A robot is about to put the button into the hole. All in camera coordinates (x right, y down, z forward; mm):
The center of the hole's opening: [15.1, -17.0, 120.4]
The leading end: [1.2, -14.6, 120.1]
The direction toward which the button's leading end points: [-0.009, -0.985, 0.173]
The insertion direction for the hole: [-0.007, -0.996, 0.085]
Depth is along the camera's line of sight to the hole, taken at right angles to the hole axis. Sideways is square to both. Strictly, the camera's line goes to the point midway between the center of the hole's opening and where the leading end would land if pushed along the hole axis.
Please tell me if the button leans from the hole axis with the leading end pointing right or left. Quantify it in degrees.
1 deg left
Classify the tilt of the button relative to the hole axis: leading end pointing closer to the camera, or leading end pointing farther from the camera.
farther
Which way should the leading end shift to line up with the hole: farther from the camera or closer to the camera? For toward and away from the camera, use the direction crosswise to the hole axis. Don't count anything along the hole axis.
farther
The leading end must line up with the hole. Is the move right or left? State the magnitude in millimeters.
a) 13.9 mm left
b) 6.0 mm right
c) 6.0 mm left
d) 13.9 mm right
d
